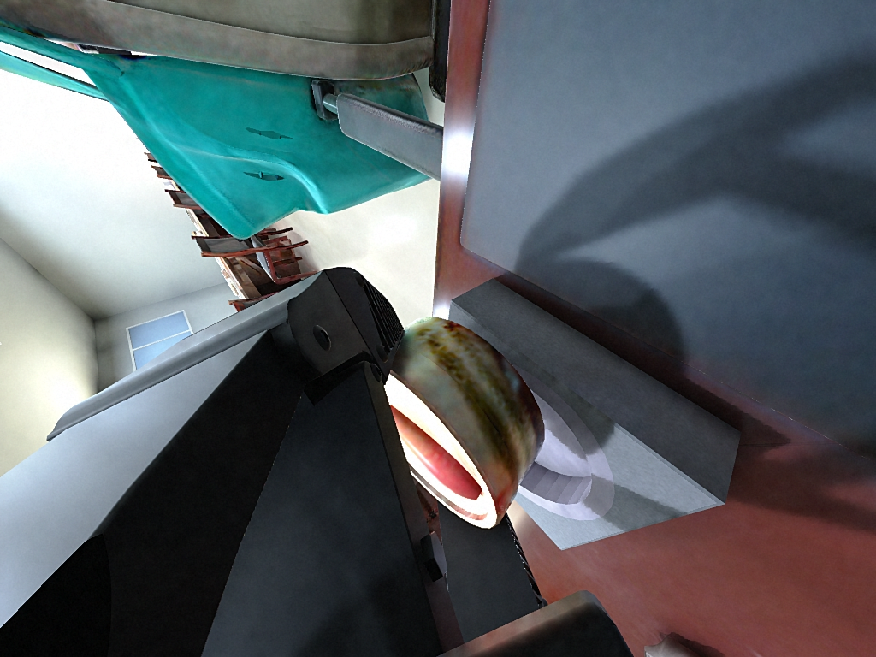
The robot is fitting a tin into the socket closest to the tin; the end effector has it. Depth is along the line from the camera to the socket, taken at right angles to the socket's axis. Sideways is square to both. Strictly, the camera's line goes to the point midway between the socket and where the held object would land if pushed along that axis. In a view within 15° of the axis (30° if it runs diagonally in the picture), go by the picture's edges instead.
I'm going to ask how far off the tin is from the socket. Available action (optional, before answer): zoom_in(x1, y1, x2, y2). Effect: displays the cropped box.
zoom_in(270, 100, 740, 570)
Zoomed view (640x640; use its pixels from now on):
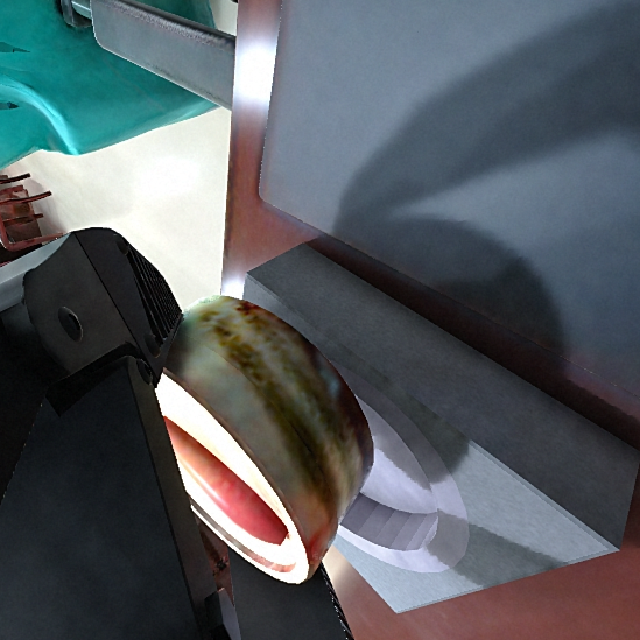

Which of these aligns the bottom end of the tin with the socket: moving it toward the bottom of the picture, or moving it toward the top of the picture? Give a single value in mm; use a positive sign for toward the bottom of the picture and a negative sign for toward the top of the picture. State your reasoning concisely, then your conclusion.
Leading end at (262, 395), socket at (327, 456)
Gap along the axis ≈ 16.3 mm
Pushed straight in, it lands at (293, 370)
Its miss has a component of 86.0 px toward the top of the picture
Scale that way ≈ 2.9 px/mm
Offset = 86.0 / 2.9 = 29.7 mm
Final answer: 29.7

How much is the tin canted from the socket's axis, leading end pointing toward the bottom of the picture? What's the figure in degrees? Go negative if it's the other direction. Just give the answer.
-6

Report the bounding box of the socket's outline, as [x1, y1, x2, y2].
[253, 366, 437, 550]

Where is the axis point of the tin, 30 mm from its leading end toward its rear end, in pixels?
(198, 460)

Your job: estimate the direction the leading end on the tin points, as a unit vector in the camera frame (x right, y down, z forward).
[0.67, -0.50, 0.55]

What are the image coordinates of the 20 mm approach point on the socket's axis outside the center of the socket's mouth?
(293, 493)

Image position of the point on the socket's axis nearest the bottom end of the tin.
(300, 485)

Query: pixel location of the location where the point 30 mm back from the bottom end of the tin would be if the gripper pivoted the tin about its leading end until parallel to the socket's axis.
(191, 452)
